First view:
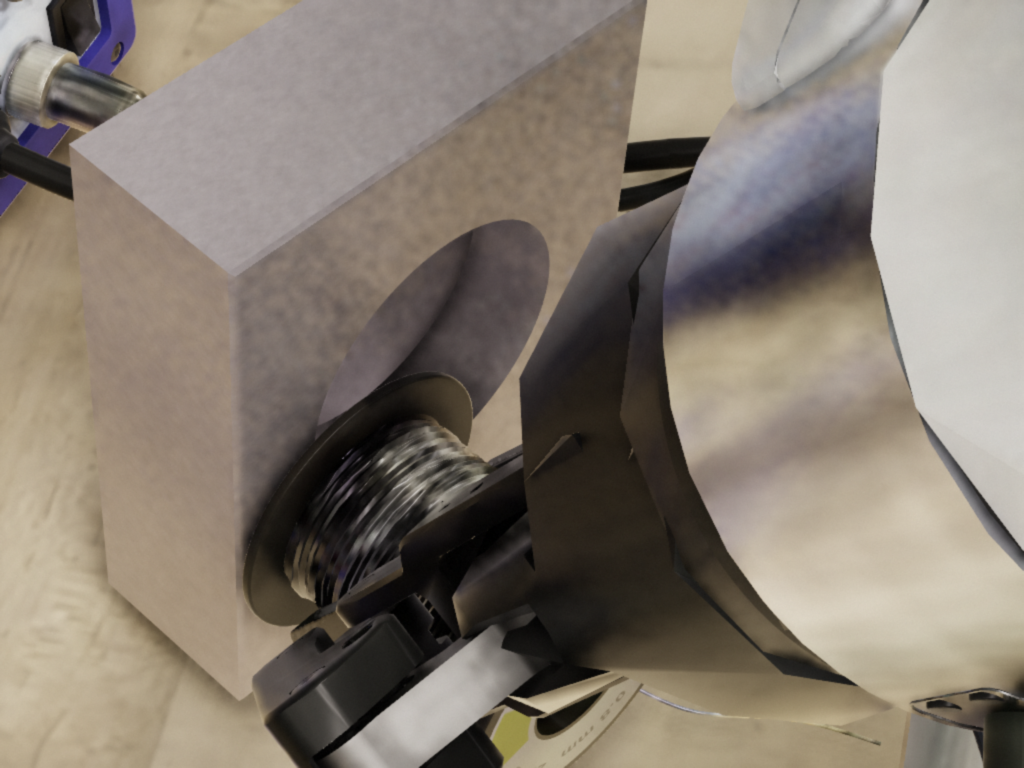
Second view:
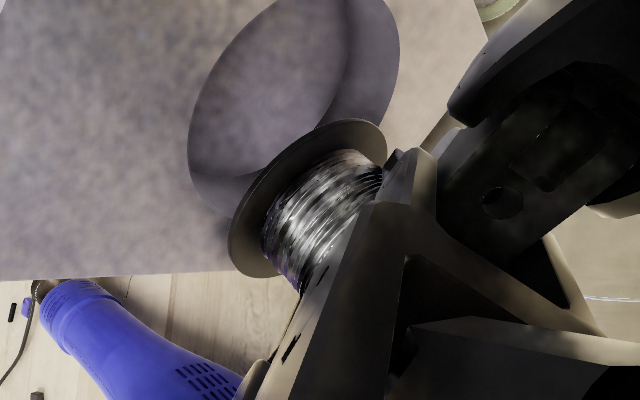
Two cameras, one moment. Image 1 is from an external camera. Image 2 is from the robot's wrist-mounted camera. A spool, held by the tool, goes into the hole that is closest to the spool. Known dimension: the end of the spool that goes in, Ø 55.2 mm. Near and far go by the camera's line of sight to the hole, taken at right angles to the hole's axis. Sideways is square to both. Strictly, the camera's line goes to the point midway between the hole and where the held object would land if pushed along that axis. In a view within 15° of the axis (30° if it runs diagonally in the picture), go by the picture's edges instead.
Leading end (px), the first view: (356, 497)
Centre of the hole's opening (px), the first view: (435, 359)
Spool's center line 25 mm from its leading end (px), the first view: (455, 580)
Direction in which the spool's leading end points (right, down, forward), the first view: [-0.71, -0.56, 0.41]
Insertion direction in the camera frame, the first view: [-0.72, -0.56, 0.41]
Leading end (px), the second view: (312, 203)
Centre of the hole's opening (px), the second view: (308, 121)
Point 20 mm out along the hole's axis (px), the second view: (368, 171)
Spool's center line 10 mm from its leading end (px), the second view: (335, 226)
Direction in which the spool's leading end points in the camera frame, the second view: [-0.62, -0.61, 0.48]
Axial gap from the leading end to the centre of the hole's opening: 1 mm
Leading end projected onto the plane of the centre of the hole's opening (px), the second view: (310, 200)
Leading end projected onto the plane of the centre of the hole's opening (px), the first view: (351, 493)
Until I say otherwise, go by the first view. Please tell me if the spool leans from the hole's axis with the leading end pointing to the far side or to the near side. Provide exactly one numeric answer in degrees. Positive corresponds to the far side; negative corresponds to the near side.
0
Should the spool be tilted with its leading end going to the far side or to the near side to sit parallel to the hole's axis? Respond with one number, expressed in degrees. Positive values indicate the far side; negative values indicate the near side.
0
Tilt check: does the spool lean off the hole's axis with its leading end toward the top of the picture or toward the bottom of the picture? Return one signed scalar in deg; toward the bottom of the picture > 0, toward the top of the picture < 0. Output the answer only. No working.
0
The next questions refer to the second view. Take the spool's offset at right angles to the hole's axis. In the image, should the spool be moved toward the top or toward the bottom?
Top
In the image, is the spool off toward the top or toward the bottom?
Bottom
